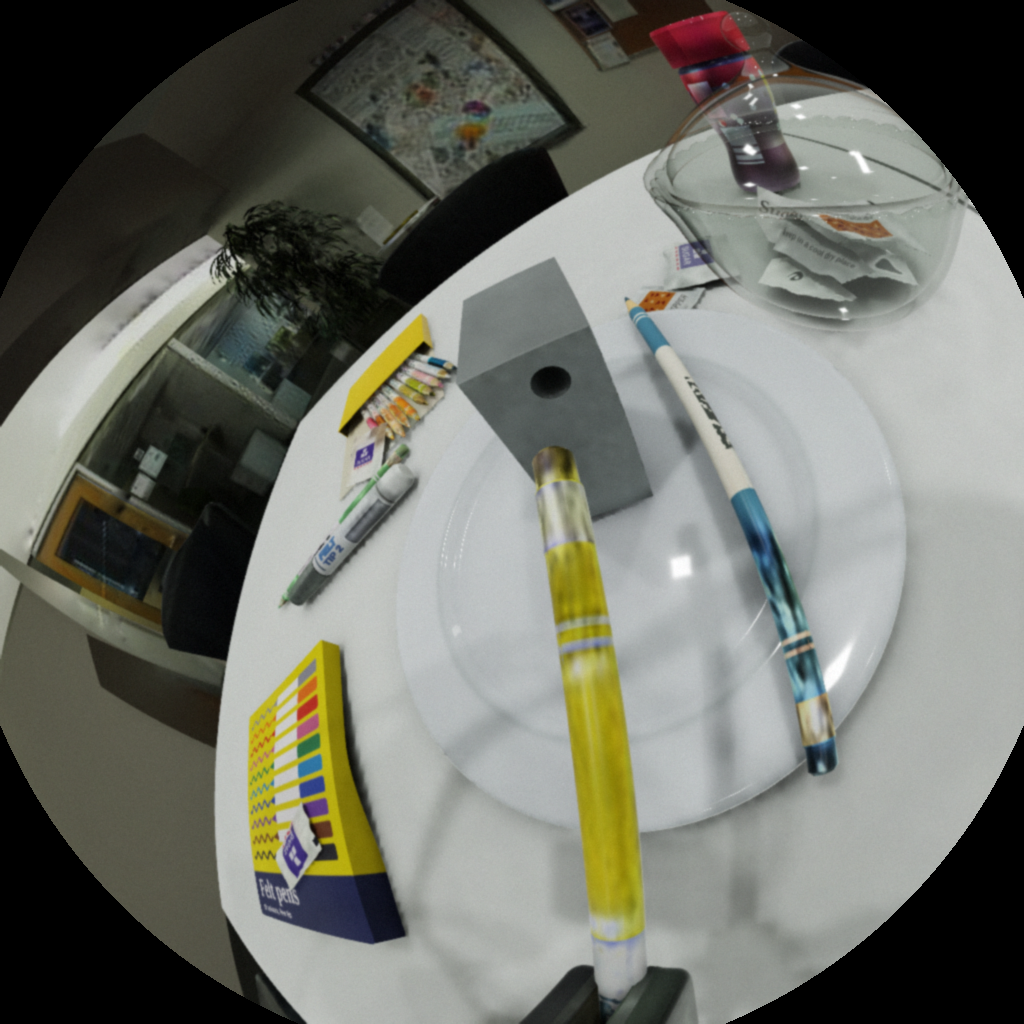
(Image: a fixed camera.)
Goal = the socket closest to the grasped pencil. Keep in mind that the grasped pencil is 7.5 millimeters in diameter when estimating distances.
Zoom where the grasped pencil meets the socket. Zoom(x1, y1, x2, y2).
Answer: zoom(330, 220, 740, 630)
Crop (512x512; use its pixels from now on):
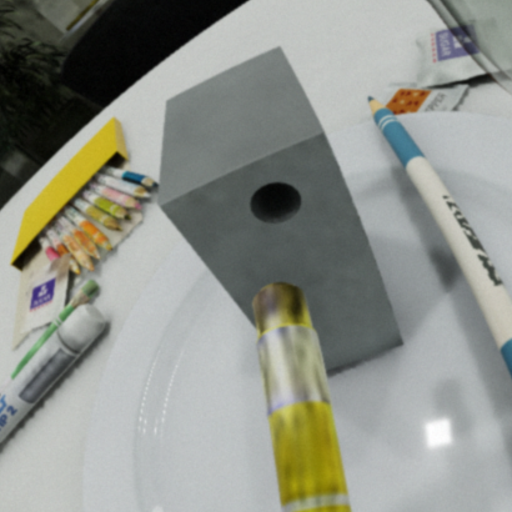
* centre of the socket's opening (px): (275, 203)
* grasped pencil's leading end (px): (277, 294)
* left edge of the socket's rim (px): (250, 208)
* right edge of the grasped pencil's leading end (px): (303, 289)
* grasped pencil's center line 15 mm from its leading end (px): (297, 400)
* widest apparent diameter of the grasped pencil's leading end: 53 px
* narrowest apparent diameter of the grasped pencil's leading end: 31 px
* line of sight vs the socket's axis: 37.2°
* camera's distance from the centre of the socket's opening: 8.4 cm
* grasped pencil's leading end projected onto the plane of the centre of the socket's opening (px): (256, 184)
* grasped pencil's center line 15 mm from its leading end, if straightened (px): (294, 394)
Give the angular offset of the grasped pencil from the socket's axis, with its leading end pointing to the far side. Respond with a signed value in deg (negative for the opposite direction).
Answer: -6.6
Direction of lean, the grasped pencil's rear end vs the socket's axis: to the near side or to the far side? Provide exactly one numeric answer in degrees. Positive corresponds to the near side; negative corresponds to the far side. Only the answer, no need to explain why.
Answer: -6.6
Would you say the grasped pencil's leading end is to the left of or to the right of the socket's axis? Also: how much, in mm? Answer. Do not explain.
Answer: left, 2.5 mm
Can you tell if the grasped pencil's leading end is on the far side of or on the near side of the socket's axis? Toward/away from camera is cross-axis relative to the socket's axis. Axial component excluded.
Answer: near side
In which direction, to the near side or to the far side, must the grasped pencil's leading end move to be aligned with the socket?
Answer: far side
